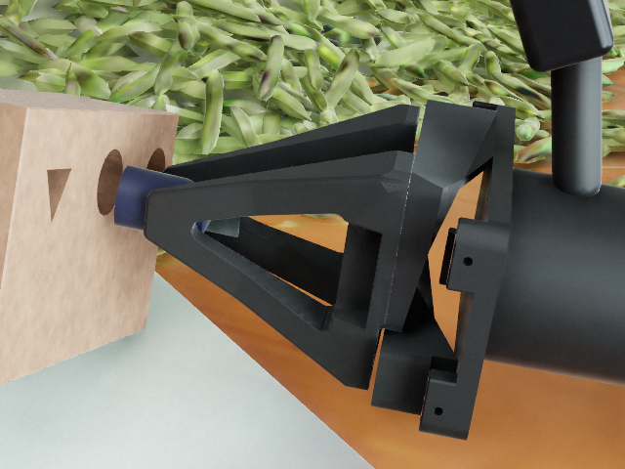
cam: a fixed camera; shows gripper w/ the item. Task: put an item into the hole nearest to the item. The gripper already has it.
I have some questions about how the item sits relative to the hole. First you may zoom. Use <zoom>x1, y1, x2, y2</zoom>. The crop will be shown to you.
<zoom>50, 130, 280, 360</zoom>
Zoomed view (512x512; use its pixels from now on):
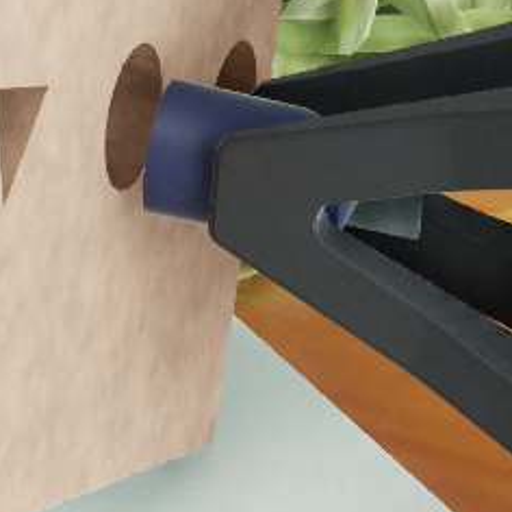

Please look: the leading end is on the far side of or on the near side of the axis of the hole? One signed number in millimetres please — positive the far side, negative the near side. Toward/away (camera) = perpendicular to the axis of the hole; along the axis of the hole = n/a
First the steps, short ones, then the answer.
Leading end at (161, 145), hole at (133, 117)
Gap along the axis ≈ 4.8 mm
Pushed straight in, it lands at (128, 139)
Its miss has a component of 1.0 px to the near side
Scale that way ≈ 2.55 px/mm
Offset = 1.0 / 2.55 = 0.4 mm
Answer: -0.4

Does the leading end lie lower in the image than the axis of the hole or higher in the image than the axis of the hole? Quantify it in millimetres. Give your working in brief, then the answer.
Leading end at (161, 145), hole at (133, 117)
Gap along the axis ≈ 4.8 mm
Pushed straight in, it lands at (128, 139)
Its miss has a component of 23.0 px toward the bottom of the picture
Scale that way ≈ 7.48 px/mm
Offset = 23.0 / 7.48 = 3.1 mm
Answer: Lower, 3.1 mm

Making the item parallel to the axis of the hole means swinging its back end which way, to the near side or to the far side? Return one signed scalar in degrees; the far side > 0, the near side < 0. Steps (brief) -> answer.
If it were straight, the item would be seen about 71° from end-on
It's seen about 79° from end-on
Its back end leans 79 - 71 = 8° to the far side, so its leading end points to the near side
Answer: -8

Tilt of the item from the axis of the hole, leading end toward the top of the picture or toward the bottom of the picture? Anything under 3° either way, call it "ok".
ok

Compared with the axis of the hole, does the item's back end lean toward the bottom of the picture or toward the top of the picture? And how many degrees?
Down, 1°
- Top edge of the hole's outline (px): (147, 42)
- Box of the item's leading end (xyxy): [142, 78, 180, 212]
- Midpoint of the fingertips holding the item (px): (229, 158)
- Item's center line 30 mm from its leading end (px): (379, 192)
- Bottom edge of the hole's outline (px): (119, 191)
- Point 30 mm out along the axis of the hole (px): (345, 157)
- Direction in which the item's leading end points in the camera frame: [-0.98, -0.21, 0.06]
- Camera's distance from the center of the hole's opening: 44.7 cm
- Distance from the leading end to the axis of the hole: 3.1 mm
